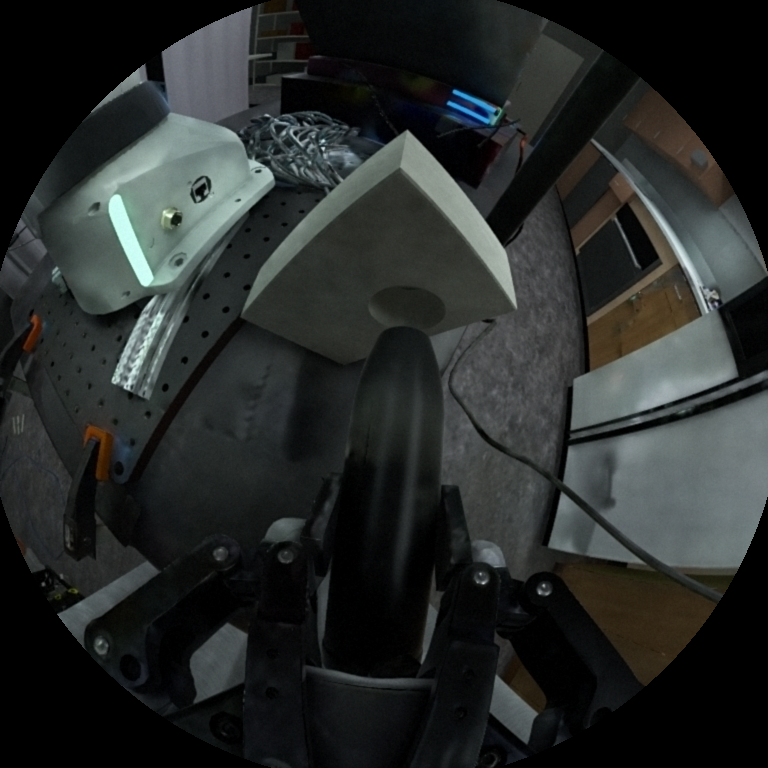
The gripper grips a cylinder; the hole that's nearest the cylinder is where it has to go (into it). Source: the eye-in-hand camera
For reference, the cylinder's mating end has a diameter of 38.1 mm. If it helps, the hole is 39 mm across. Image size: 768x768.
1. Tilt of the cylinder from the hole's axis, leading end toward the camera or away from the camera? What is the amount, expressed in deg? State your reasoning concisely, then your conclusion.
If it were straight, the cylinder would be seen about 61° from end-on
It's seen about 58° from end-on
Its rear end leans 61 - 58 = 3° toward the camera, so its leading end points away from the camera
Final answer: Away, 3°
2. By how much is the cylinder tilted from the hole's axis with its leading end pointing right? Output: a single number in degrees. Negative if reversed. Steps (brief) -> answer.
Leading end at [404, 339]
50 mm back along its center line: [395, 445]
If it were straight, that would be at [393, 445]
The difference has a component of 1.8 px right
At about 2.44 px/mm, that's 1.8 / 2.44 = 0.7 mm
Its rear end leans asin(0.7 / 50) = 1° that way, so its leading end points left
Final answer: -1
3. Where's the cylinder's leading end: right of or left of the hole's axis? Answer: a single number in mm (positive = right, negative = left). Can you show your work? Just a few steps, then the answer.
Leading end at [404, 339], hole at [406, 310]
Gap along the axis ≈ 16.6 mm
Pushed straight in, it lands at [406, 310]
Its miss has a component of 0.3 px left
Scale that way ≈ 2.0 px/mm
Offset = 0.3 / 2.0 = 0.2 mm
Final answer: -0.2
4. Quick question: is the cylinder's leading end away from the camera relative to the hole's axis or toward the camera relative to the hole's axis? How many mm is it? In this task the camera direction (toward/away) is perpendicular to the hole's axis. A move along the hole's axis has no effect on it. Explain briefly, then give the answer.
Leading end at [404, 339], hole at [406, 310]
Gap along the axis ≈ 16.6 mm
Pushed straight in, it lands at [406, 310]
Its miss has a component of 0.2 px away from the camera
Scale that way ≈ 1.14 px/mm
Offset = 0.2 / 1.14 = 0.2 mm
Final answer: Away, 0.2 mm
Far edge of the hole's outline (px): [405, 330]
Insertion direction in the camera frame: [0.11, -0.94, 0.34]
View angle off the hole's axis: 55°
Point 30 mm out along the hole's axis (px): [401, 364]
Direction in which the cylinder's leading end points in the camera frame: [0.10, -0.92, 0.39]
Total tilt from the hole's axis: 3°
